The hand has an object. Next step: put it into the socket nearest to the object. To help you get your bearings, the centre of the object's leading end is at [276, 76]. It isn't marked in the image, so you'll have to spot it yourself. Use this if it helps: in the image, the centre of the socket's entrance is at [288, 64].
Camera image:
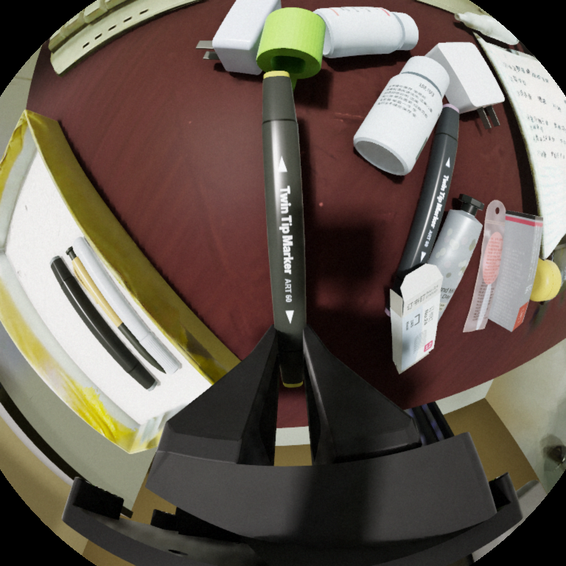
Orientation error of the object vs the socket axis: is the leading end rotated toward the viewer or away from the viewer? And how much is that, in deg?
Away, 2 degrees
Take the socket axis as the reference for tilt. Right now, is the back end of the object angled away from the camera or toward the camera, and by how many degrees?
Toward the camera, 2 degrees
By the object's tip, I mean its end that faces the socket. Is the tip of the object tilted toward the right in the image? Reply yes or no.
no
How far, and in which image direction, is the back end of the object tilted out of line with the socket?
10° to the right
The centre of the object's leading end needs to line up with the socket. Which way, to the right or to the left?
Right
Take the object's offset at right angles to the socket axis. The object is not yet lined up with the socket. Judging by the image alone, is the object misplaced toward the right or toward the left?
Toward the left
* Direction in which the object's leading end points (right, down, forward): [-0.06, -0.95, -0.32]
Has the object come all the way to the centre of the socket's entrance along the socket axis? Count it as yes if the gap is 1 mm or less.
No
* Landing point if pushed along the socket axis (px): [279, 60]
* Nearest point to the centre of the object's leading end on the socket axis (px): [285, 80]
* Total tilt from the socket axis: 11 degrees
